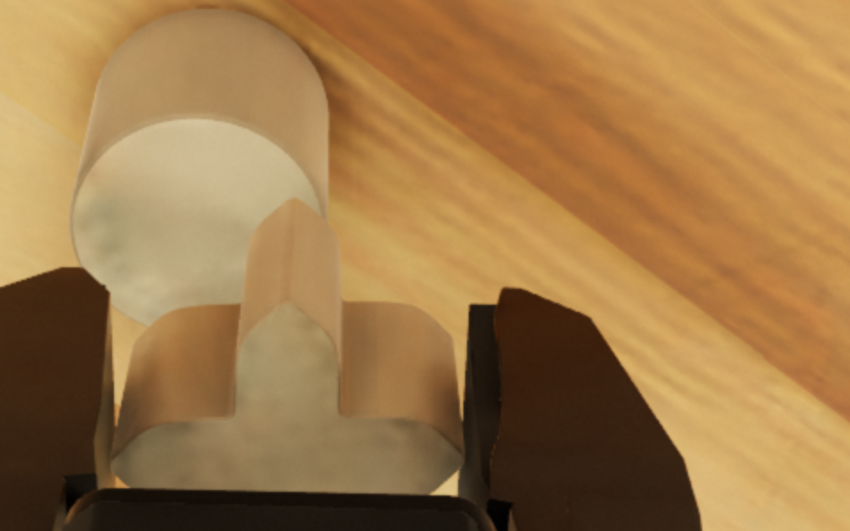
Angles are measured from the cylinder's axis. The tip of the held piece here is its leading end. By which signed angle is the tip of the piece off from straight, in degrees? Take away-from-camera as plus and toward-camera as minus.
+5°

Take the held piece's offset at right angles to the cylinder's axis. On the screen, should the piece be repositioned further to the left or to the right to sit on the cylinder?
It should be repositioned further to the left.

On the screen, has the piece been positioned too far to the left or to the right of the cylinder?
It has been positioned too far to the right.

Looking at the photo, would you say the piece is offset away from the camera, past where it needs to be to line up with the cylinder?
Yes

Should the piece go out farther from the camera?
No
